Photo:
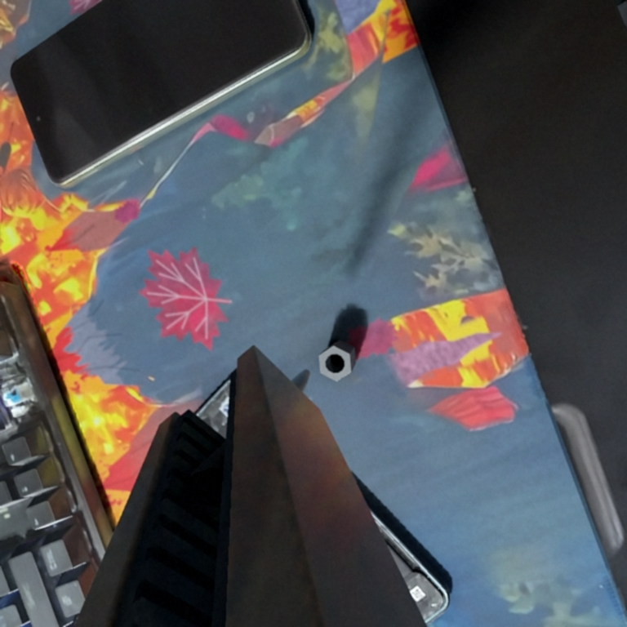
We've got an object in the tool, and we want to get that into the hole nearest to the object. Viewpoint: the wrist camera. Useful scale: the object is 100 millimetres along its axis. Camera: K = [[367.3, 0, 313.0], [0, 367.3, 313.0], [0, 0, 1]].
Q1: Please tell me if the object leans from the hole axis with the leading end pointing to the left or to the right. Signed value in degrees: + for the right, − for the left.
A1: -7

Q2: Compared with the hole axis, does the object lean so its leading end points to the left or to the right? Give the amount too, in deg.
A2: 7° left

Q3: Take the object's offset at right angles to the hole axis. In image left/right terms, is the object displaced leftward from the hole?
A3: Yes

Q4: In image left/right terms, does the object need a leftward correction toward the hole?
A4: No

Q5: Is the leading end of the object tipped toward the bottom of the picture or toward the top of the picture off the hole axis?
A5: down

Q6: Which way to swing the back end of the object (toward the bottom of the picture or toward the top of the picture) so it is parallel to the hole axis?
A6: down

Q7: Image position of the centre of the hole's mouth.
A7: (334, 363)

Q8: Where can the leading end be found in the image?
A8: (306, 373)

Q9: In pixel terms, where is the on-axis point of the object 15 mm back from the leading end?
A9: (301, 379)

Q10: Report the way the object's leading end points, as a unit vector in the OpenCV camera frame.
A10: [0.09, 0.01, 1.00]

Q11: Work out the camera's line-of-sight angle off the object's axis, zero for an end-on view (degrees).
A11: 11

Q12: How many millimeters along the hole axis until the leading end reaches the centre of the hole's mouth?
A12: Hard to tell when looking along the axis: probably 18 to 36 mm. A look from the side would settle it.

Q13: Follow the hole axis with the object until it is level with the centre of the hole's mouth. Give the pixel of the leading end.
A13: (317, 362)
